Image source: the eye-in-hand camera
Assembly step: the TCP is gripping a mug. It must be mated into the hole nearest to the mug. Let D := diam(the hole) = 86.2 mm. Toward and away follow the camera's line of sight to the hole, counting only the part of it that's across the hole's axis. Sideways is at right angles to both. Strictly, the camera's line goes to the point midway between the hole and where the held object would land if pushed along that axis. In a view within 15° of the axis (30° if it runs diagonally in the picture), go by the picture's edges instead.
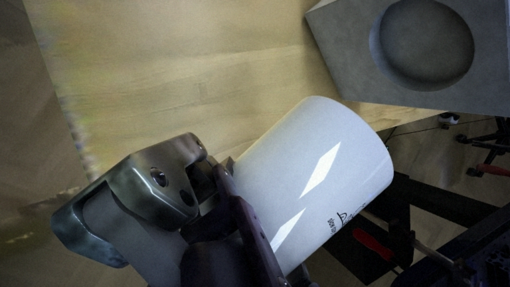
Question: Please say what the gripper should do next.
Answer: Tilt the mug's rear end 3 deg to the far side, pivoting on its leading end. Shift the mug 14.1 mm toward the top of the picture and 7.3 mm to the far side. Then push it straight in.
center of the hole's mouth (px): (413, 50)
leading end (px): (339, 143)
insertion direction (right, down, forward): [0.75, -0.64, 0.17]
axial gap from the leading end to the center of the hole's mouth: 111.9 mm
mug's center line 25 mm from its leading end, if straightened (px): (315, 166)
